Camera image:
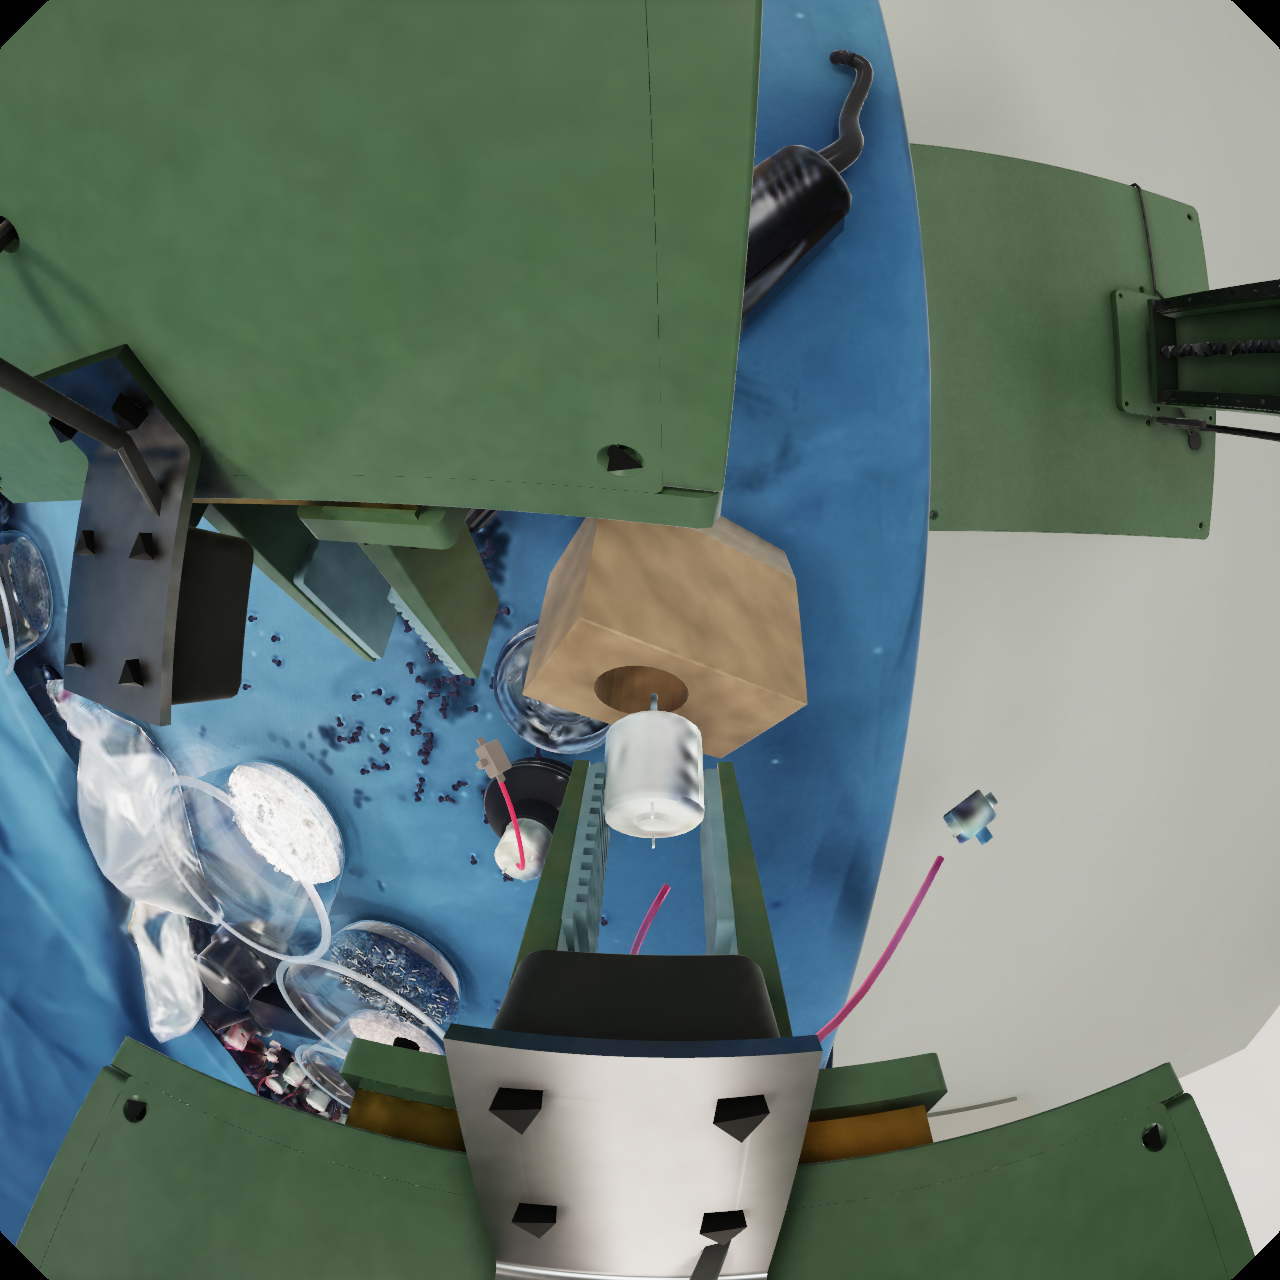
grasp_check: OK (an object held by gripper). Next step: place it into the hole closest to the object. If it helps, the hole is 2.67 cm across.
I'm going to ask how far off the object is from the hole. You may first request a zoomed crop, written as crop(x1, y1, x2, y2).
crop(440, 570, 960, 1090)
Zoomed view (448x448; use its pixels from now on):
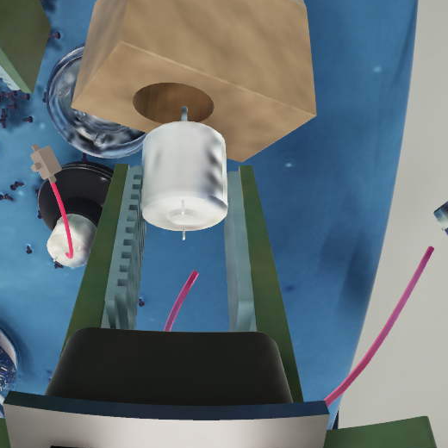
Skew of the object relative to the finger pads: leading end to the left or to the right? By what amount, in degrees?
left, 1 degree
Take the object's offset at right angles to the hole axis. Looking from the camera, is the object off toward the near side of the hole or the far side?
Near side
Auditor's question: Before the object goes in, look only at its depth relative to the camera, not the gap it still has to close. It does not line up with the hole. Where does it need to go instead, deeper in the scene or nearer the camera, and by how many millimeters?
Deeper in the scene, 8.2 mm
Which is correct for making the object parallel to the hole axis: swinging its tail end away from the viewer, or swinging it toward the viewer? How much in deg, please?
away, 6 degrees
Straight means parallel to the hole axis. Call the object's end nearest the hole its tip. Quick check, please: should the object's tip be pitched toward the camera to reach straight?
Yes
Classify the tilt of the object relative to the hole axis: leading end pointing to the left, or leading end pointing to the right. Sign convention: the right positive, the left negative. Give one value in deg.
-3
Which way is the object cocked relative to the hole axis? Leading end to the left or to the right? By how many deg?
left, 3 degrees
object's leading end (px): (184,107)
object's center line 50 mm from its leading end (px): (182,263)
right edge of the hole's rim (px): (214,108)
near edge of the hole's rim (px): (174,82)
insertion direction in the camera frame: [0.08, -0.80, 0.59]
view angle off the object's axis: 53 degrees
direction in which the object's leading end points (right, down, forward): [0.02, -0.74, 0.67]
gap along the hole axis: 5.5 mm
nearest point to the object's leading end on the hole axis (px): (171,119)
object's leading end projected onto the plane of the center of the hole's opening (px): (185,92)
